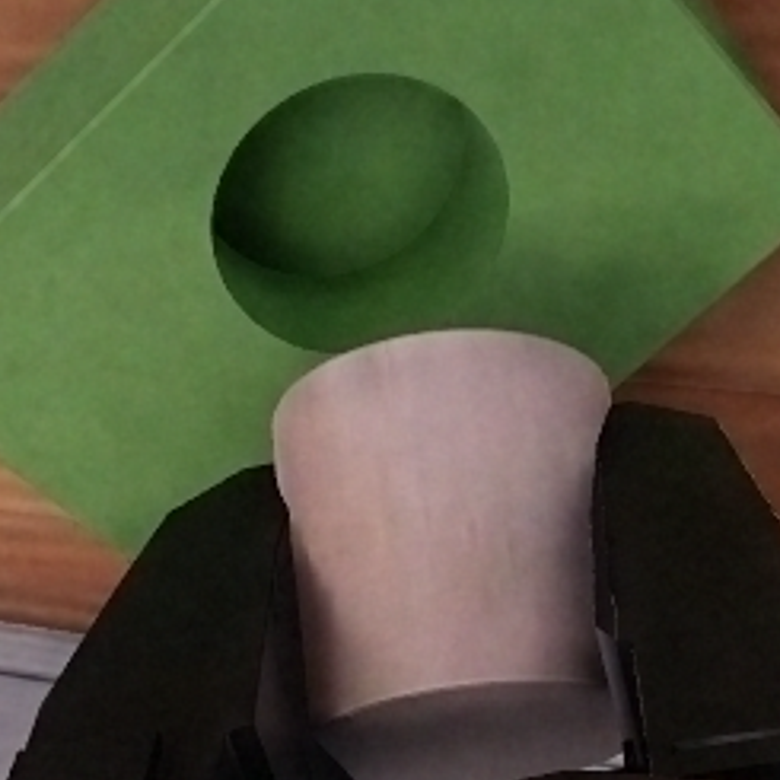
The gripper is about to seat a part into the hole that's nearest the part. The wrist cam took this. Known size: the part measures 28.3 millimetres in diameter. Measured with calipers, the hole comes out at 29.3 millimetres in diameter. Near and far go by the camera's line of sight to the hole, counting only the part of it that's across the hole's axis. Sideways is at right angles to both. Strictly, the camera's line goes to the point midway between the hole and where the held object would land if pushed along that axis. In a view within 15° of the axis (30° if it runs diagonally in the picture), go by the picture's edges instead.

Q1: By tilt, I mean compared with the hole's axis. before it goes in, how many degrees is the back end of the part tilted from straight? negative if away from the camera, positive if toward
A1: -29°
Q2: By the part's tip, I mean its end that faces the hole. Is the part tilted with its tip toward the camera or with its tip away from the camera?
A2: It's tilted 29° with its tip toward the camera.
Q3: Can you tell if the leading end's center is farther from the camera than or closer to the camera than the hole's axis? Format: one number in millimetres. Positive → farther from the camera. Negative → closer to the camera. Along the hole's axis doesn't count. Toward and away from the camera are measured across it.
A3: 2.4
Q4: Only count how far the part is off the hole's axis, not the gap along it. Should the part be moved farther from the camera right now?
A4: No
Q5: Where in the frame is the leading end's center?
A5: (440, 409)
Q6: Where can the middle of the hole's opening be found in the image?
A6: (361, 219)
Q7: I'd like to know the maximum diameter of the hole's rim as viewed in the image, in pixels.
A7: 305
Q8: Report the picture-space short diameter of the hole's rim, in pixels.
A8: 272
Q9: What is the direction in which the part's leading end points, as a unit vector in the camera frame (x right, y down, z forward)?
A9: [-0.08, -0.92, 0.38]
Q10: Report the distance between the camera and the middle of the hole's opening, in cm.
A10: 19.3 cm
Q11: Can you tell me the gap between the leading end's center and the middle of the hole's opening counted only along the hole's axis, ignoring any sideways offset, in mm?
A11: 32.1
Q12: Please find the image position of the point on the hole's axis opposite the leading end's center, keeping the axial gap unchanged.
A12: (439, 382)
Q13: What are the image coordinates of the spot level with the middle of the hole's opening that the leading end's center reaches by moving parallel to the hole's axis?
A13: (362, 244)
